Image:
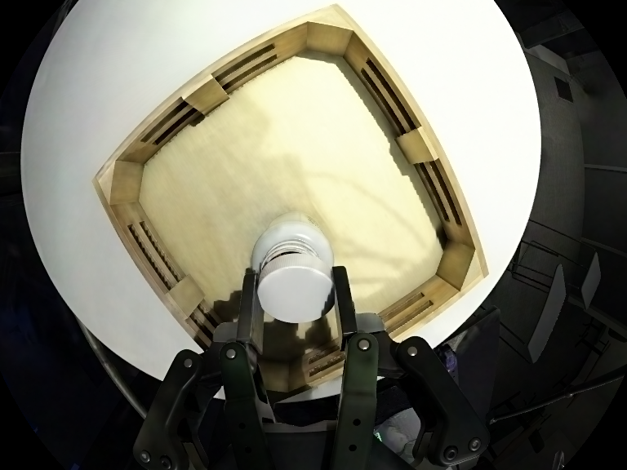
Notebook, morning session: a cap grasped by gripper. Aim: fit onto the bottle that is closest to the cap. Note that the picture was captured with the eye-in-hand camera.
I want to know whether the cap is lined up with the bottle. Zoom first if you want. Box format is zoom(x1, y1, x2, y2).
zoom(220, 220, 340, 340)
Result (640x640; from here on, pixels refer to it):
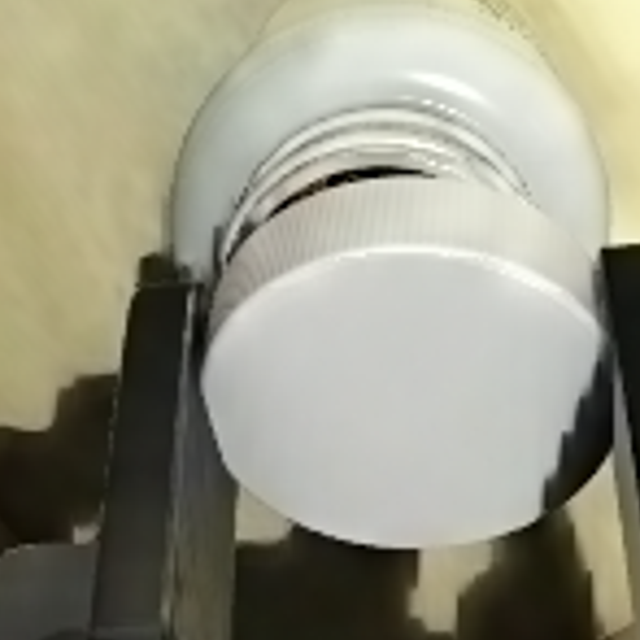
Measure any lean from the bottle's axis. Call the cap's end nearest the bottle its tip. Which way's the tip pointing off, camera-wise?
Toward the camera.
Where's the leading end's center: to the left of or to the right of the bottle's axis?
right
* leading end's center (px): (412, 341)
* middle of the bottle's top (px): (383, 310)
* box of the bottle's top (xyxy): [219, 151, 547, 454]
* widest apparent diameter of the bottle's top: 328 px
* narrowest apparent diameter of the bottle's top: 301 px
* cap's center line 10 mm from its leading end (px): (411, 411)
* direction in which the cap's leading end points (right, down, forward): [-0.05, -0.50, 0.87]
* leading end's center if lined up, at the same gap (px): (381, 339)
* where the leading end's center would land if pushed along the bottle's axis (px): (412, 311)
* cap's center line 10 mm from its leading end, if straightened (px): (411, 384)
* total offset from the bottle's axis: 0.0031 m
